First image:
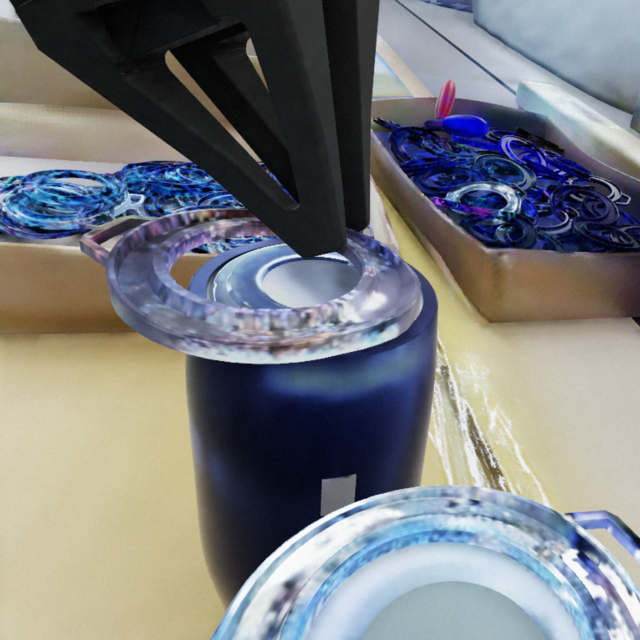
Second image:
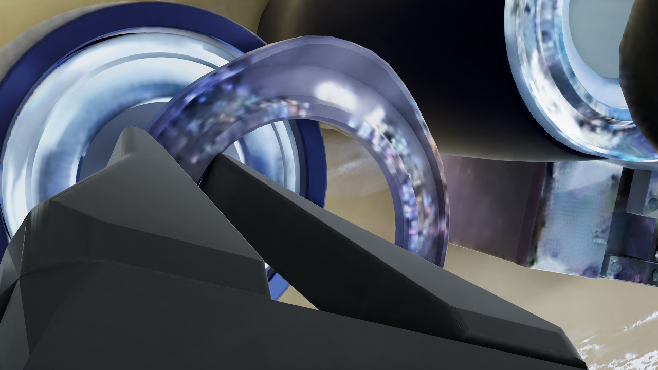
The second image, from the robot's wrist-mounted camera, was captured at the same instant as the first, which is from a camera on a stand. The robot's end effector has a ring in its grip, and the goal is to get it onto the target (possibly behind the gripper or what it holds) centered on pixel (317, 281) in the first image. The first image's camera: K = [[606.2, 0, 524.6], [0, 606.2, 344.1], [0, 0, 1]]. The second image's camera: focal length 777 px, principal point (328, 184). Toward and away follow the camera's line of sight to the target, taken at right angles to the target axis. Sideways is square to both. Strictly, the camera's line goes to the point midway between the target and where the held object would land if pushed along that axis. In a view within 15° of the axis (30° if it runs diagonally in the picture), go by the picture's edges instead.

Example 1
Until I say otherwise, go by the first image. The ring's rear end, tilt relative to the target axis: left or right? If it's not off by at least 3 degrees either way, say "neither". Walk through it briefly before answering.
Leading end at (262, 282)
10 mm back along its center line: (261, 248)
If it were straight, that would be at (261, 247)
The difference has a component of 0.2 px right
At about 4.31 px/mm, that's 0.2 / 4.31 = 0.0 mm
Its rear end leans asin(0.0 / 10) = 0° that way
Answer: neither
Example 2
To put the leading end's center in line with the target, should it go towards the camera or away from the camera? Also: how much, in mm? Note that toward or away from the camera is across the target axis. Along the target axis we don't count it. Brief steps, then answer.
The first image: leading end at (262, 282), target at (317, 281)
The second image: leading end at (289, 243), target at (169, 190)
Let g be the gap along the axis, d the offset away from the first image's camera, and s the offset to the right in the first image
s ≈ -14.4 mm
In the first image it looks -1.1 mm out along the axis: 0.87 g + 0.49 d + 0.02 s = -1.1
In the second image it looks 25.8 mm out along the axis: 0.26 g - 0.76 d - 0.59 s = 25.8
Solving: g = 10.0 mm, d = -19.4 mm
Answer: 19.4 mm away
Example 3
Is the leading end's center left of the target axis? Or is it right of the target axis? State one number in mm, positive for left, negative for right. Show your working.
Leading end at (262, 282), target at (317, 281)
Gap along the axis ≈ 9.8 mm
Pushed straight on, it lands at (263, 314)
Its miss has a component of 53.7 px left
Scale that way ≈ 3.73 px/mm
Offset = 53.7 / 3.73 = 14.4 mm
Answer: 14.4
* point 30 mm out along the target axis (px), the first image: (319, 186)
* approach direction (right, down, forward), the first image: [-0.21, 0.82, 0.53]
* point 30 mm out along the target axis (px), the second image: (214, 211)
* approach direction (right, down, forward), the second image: [-0.43, -0.11, 0.90]
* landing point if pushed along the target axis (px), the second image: (272, 235)
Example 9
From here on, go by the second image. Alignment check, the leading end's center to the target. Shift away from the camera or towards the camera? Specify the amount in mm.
24.1 mm towards
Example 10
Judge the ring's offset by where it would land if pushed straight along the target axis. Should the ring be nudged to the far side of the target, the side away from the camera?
No
